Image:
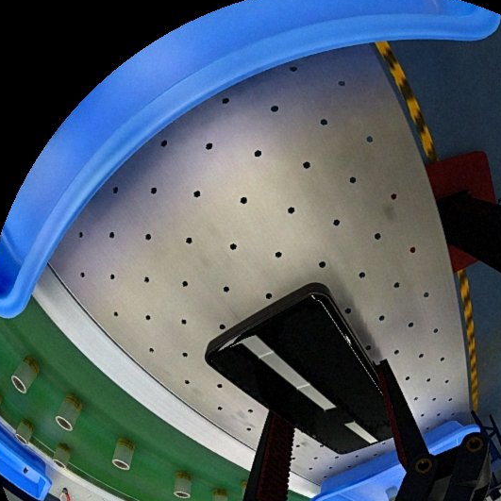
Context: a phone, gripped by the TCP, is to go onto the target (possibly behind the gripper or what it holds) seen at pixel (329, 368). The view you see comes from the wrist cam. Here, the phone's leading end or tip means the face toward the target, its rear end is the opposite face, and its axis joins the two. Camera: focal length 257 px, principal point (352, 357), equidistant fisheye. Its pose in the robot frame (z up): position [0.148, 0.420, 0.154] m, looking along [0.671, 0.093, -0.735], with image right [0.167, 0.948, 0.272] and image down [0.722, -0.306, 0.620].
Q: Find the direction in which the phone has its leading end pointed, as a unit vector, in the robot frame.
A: [-0.11, 0.10, -0.99]
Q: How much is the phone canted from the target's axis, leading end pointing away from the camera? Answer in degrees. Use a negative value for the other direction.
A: -6.6
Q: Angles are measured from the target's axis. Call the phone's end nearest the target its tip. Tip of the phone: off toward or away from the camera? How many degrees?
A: Toward, 6.6°
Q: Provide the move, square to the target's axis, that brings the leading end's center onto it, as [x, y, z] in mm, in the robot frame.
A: [13.4, 2.7, 0.0]
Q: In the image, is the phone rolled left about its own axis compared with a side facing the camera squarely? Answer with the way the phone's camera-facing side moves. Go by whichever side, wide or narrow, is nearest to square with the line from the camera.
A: Yes
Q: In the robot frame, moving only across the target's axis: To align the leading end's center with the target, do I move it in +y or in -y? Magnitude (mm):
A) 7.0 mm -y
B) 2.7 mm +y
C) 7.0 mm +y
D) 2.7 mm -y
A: B
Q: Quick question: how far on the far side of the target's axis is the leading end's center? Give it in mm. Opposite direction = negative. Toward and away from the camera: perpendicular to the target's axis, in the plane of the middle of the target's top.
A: -13.3
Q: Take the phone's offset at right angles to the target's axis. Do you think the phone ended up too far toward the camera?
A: Yes
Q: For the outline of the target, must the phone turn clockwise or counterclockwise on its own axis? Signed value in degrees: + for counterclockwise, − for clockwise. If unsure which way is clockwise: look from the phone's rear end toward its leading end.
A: -1.0
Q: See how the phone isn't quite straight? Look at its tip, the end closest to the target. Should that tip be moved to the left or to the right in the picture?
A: Left
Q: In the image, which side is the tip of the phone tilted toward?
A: Right
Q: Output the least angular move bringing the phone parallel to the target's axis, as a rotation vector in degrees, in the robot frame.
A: [-6, -6, 0]
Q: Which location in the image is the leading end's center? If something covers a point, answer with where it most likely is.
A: (333, 395)
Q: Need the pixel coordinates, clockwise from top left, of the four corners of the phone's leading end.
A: (203, 343), (320, 275), (408, 421), (339, 446)
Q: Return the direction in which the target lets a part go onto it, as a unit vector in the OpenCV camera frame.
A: [-0.27, -0.62, 0.74]
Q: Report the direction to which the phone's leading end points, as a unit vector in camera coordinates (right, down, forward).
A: [-0.19, -0.72, 0.66]
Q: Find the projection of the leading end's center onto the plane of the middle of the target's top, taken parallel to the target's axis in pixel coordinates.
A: (321, 357)
